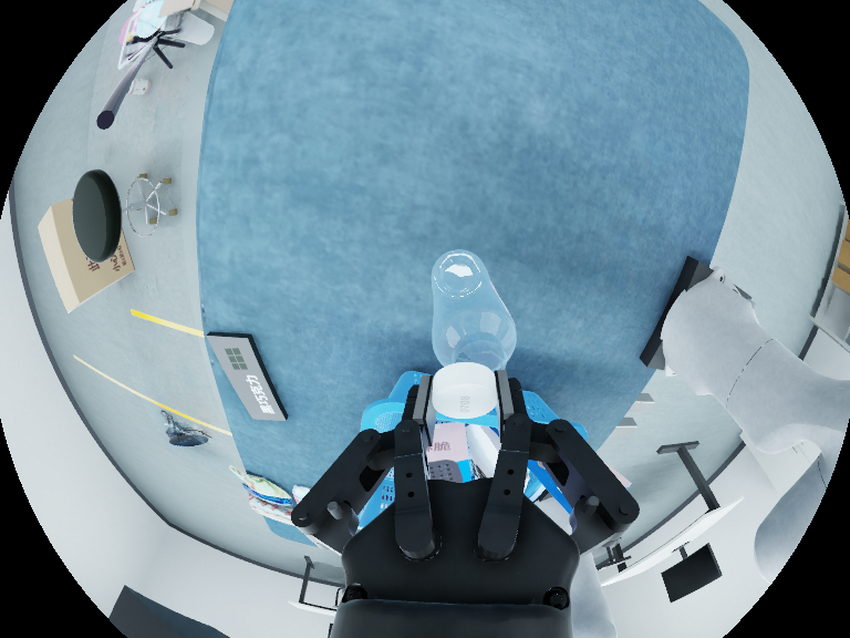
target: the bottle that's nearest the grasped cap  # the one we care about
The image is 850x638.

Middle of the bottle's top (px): (482, 371)
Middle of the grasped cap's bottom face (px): (464, 380)
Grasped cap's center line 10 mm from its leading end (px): (464, 394)
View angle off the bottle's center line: 39°
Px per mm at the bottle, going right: 1.7
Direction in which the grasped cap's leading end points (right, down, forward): [0.06, -0.69, 0.72]
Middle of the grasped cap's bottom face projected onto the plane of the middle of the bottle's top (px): (463, 372)
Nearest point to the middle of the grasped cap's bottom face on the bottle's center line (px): (483, 378)
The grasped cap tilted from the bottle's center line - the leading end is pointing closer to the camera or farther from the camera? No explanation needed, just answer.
Closer
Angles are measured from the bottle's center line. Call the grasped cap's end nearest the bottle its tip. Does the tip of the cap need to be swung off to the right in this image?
No.
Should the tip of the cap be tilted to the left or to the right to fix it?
The tip should be tilted to the left.
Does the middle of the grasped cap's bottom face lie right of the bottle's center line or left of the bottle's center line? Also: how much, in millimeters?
11 mm left
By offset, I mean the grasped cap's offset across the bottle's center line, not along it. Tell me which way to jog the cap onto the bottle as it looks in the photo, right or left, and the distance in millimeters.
Right, 11 millimeters
